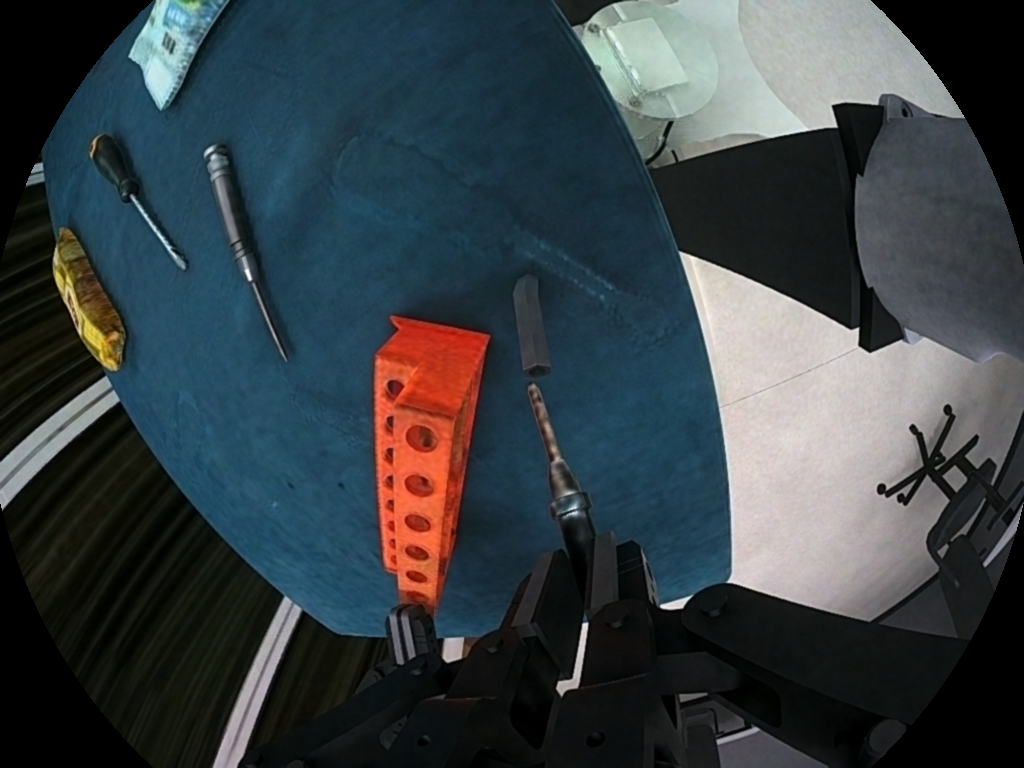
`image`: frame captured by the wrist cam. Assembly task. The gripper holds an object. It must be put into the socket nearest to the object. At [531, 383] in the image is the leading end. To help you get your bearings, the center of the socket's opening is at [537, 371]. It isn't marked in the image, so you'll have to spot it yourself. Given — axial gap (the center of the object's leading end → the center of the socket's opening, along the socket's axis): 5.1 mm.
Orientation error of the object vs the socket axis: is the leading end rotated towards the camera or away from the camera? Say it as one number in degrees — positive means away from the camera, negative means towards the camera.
9
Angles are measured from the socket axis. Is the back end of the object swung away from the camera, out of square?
No
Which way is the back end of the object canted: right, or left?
It's canted right.
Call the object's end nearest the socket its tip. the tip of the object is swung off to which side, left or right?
left
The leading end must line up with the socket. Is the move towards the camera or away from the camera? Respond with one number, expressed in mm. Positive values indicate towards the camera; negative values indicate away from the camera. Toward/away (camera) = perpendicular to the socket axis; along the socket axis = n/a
-1.4
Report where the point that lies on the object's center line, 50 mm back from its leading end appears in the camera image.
[570, 505]
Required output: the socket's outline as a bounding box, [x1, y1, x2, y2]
[528, 368, 545, 375]
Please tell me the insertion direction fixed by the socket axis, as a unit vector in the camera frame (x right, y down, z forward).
[-0.11, -0.91, 0.40]
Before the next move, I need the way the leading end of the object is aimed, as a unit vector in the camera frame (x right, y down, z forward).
[-0.23, -0.81, 0.54]
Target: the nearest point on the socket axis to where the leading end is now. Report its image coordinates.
[538, 383]
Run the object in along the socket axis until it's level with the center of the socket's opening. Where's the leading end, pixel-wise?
[529, 371]
